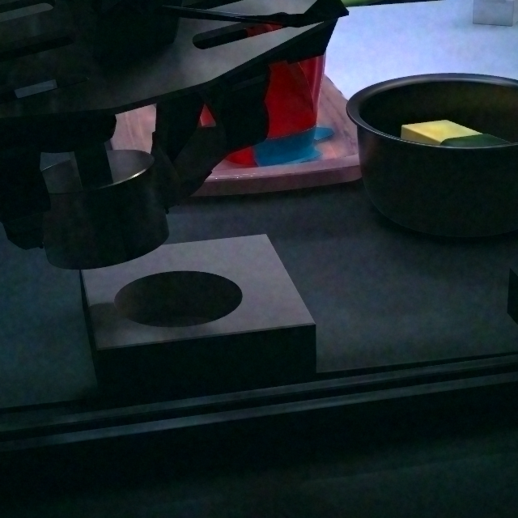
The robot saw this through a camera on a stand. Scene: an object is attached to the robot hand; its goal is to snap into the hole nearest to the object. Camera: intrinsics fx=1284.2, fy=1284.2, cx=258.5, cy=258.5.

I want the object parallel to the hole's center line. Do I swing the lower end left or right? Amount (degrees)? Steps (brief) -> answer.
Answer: Lower end at (108, 244)
50 mm back along its center line: (80, 125)
If it were straight, that would be at (98, 125)
The difference has a component of 18.5 px left
At about 2.6 px/mm, that's 18.5 / 2.6 = 7.1 mm
Its tail end leans asin(7.1 / 50) = 8° that way, so its lower end points right
So: Left, 8°
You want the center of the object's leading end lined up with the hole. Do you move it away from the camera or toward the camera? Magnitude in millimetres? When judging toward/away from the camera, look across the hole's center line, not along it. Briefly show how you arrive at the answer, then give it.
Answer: Lower end at (108, 244), hole at (178, 297)
Gap along the axis ≈ 27.9 mm
Pushed straight in, it lands at (113, 306)
Its miss has a component of 4.1 px toward the camera
Scale that way ≈ 1.06 px/mm
Offset = 4.1 / 1.06 = 3.9 mm
So: Away, 3.9 mm
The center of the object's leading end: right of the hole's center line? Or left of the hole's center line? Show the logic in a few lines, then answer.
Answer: Lower end at (108, 244), hole at (178, 297)
Gap along the axis ≈ 27.9 mm
Pushed straight in, it lands at (113, 306)
Its miss has a component of 65.3 px left
Scale that way ≈ 2.43 px/mm
Offset = 65.3 / 2.43 = 26.9 mm
So: Left
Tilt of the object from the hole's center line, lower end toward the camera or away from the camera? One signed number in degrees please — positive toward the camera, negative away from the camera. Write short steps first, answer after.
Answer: If it were straight, the object would be seen about 67° from end-on
It's seen about 71° from end-on
Its tail end leans 71 - 67 = 4° away from the camera, so its lower end points toward the camera
So: 4
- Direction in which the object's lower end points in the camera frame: [0.17, 0.91, 0.37]
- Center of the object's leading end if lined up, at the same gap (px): (174, 236)
